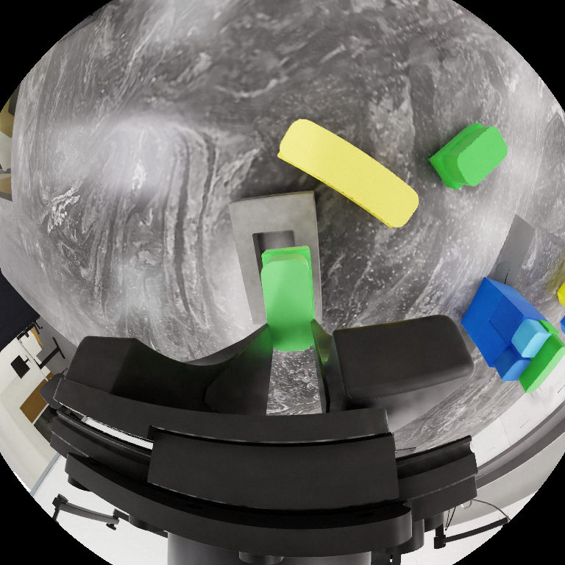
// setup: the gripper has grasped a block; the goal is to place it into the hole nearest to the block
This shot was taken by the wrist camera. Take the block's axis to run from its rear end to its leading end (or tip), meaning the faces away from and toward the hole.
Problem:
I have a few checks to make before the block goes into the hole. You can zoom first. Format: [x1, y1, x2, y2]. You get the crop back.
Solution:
[250, 190, 420, 360]
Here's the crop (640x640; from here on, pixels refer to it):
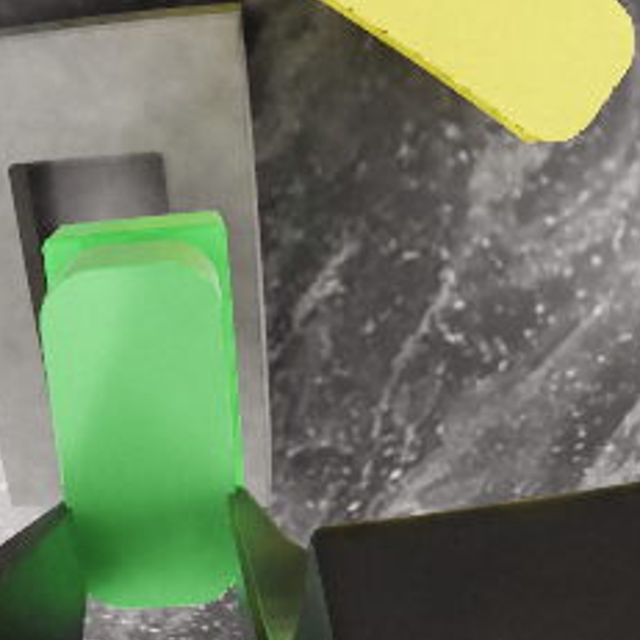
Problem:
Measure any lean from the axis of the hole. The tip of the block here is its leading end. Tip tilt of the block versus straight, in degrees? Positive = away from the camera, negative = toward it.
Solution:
+12°
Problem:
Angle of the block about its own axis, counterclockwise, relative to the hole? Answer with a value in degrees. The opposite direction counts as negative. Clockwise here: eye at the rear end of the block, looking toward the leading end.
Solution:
0
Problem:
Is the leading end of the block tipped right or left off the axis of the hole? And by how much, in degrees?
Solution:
left, 1 degree
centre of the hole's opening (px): (103, 299)
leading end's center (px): (154, 374)
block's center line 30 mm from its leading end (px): (147, 430)
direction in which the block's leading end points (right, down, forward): [0.07, -0.28, 0.96]
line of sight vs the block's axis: 18 degrees
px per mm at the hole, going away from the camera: 4.0
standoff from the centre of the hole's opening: 0.0239 m
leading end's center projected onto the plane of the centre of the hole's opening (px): (168, 322)
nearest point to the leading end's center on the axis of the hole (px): (81, 348)
